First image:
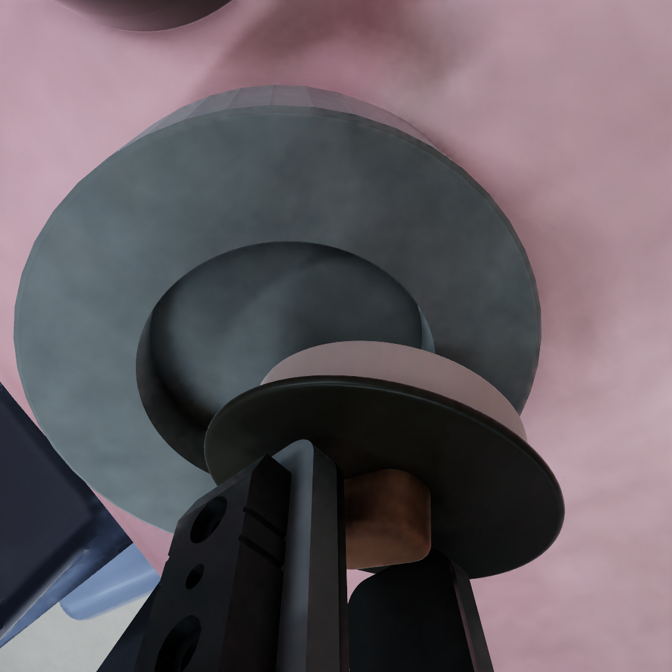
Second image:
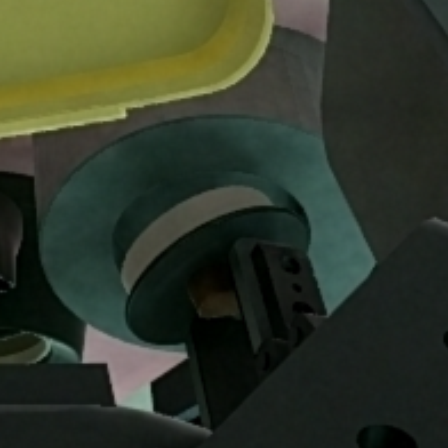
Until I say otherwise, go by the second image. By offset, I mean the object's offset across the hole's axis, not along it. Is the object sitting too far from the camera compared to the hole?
No
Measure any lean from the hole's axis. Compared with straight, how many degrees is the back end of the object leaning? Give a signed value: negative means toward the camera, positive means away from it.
+12°
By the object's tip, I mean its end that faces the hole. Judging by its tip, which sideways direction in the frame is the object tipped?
Left
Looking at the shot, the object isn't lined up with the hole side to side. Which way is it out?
Left
